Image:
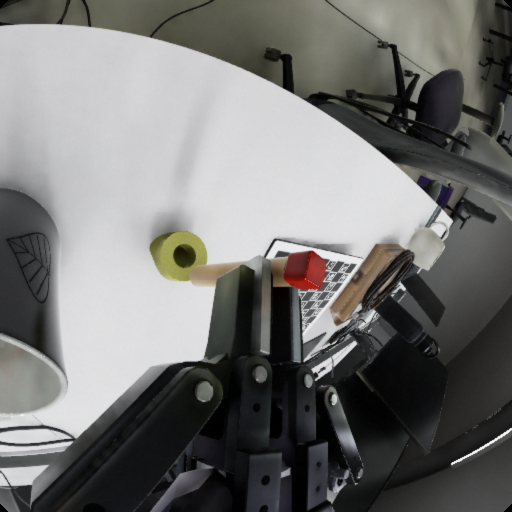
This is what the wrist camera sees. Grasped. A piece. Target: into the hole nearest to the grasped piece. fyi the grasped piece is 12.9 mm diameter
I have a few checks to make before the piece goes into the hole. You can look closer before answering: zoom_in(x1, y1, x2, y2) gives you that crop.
zoom_in(120, 200, 240, 320)
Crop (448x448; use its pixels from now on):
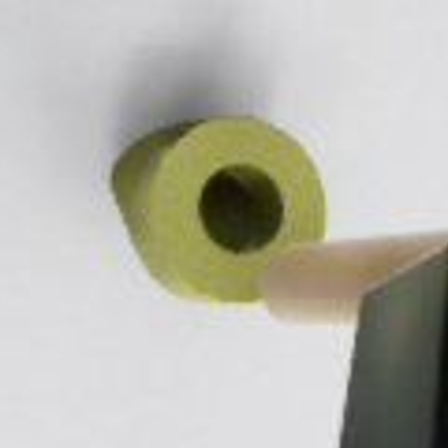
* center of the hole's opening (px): (241, 208)
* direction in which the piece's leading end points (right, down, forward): [-0.65, 0.09, 0.76]
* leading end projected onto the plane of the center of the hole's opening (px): (254, 287)
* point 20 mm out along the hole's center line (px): (280, 195)
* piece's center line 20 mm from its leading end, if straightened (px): (347, 280)
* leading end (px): (295, 284)
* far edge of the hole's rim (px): (282, 201)
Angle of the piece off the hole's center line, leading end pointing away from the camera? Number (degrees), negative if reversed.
-5
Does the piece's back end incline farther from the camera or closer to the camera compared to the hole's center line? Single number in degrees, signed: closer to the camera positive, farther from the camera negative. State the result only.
-5
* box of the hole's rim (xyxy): [198, 163, 283, 253]
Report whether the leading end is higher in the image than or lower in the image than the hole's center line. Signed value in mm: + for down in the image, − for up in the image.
14.4
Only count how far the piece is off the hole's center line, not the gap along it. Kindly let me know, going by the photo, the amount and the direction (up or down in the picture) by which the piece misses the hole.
Down, 14.4 mm
